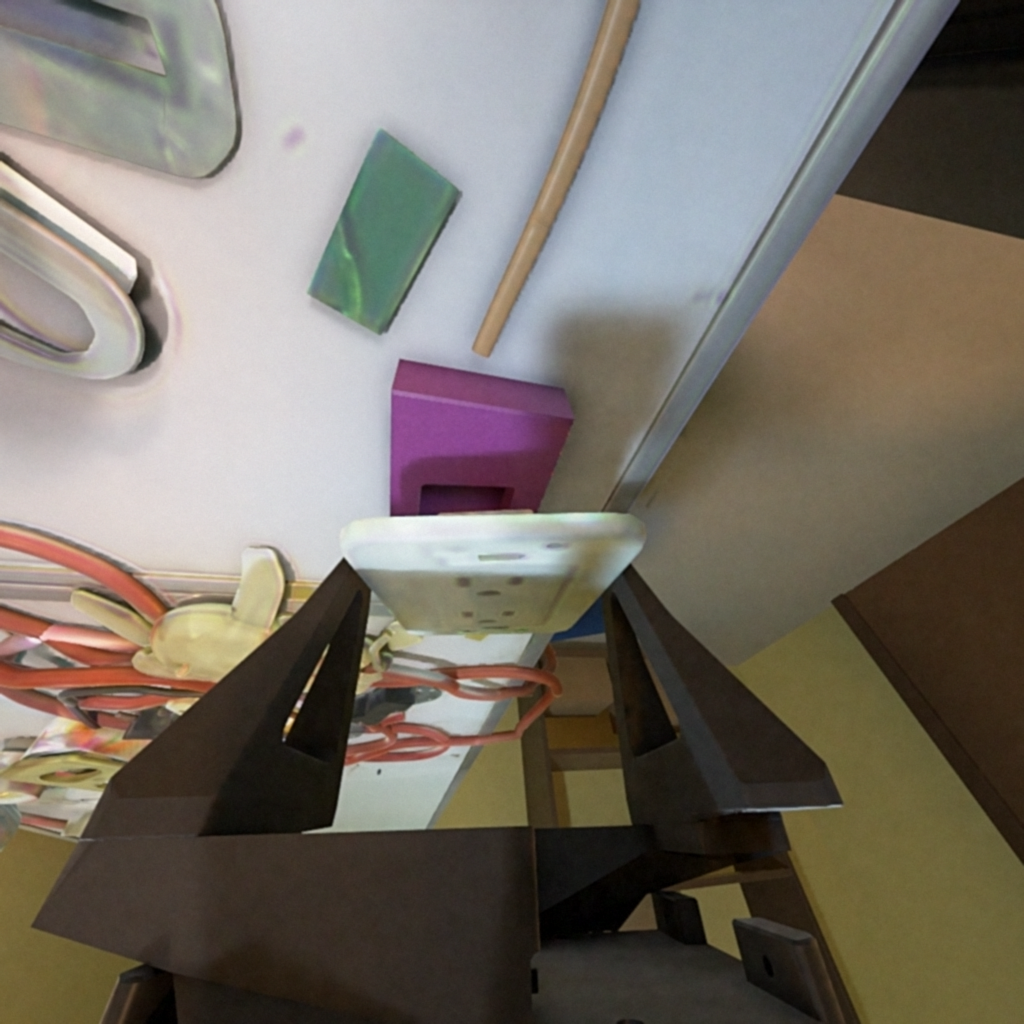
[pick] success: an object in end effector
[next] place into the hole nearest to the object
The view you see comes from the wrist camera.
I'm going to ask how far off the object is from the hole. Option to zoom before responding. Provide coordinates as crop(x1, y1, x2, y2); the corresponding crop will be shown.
crop(370, 380, 630, 640)
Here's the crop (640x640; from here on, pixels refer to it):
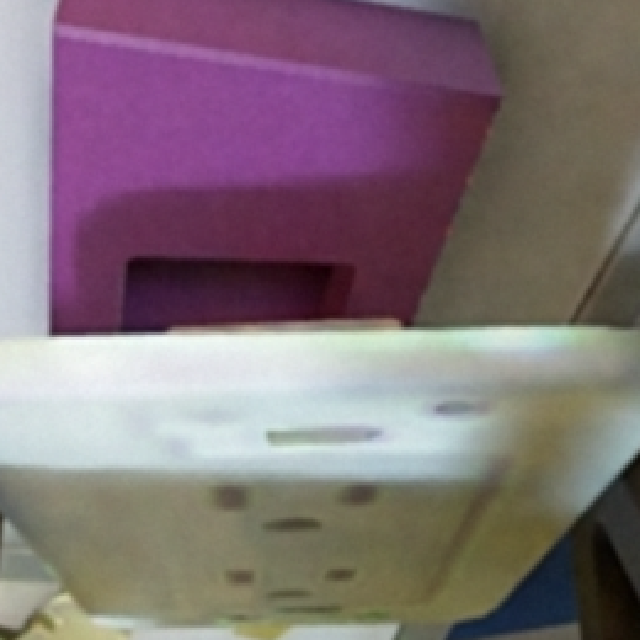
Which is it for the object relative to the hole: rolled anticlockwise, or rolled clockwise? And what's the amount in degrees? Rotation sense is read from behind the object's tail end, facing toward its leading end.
anticlockwise, 11°
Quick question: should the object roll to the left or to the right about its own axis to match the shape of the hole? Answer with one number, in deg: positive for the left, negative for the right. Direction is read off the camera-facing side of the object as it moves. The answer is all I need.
-11
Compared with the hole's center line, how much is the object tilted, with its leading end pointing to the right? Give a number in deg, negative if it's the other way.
+3
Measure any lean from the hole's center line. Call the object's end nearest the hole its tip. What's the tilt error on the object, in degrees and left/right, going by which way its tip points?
3° right
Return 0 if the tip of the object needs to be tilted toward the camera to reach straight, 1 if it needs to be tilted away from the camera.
1
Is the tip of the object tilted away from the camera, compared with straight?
No
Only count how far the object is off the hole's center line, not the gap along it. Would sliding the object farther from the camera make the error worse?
No
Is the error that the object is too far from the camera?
No
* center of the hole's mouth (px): (215, 388)
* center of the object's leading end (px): (284, 408)
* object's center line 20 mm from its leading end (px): (280, 527)
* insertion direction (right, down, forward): [-0.08, -0.72, 0.69]
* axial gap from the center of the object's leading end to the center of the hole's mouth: 9.6 mm
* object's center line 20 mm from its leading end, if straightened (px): (288, 513)
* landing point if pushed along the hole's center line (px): (282, 364)
